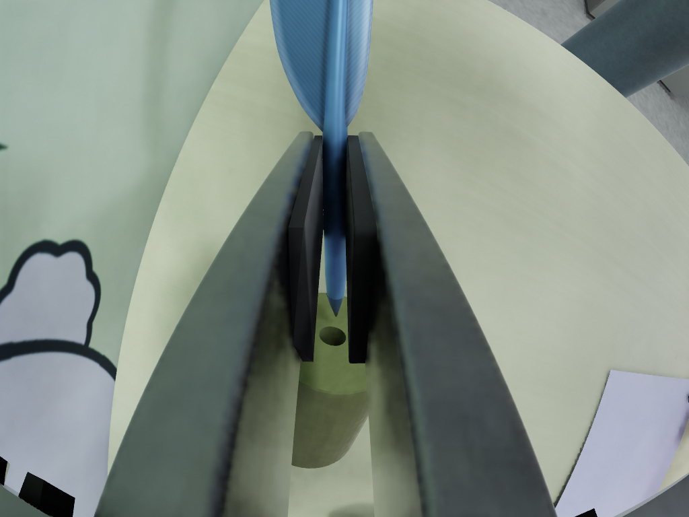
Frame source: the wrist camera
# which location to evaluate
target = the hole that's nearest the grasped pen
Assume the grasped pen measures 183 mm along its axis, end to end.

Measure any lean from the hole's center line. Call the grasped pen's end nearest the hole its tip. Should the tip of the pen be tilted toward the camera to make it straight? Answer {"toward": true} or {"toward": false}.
{"toward": false}
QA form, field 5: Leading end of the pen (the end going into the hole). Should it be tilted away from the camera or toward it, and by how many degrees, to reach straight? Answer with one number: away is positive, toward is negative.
2°
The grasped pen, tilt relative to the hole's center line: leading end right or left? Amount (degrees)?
Right, 13°
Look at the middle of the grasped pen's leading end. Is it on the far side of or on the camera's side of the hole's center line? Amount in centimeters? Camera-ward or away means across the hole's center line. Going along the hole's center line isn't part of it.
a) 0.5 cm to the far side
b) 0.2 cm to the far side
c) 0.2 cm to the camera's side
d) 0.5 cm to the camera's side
a
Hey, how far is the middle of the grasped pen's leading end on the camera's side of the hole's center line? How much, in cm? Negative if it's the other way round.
-0.5
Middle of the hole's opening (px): [332, 335]
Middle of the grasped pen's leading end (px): [336, 316]
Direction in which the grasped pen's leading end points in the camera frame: [0.01, 0.88, 0.47]
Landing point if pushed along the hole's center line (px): [333, 325]
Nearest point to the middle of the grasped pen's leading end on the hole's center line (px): [335, 326]
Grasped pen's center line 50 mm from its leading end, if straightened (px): [374, 174]
